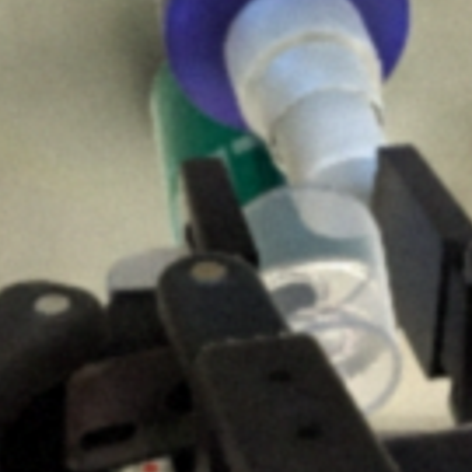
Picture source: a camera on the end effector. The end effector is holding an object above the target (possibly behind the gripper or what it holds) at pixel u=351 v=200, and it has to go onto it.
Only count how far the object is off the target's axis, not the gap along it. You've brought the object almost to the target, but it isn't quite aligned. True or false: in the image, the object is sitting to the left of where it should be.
True

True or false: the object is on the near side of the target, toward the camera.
False

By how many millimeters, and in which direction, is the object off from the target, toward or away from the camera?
2 mm away from the camera

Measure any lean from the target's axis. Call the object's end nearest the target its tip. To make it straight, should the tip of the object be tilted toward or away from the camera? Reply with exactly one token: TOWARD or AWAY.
TOWARD

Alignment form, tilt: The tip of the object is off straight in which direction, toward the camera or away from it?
The tip is off straight by 11° away from the camera.

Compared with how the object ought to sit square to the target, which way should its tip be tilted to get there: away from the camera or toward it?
Toward it
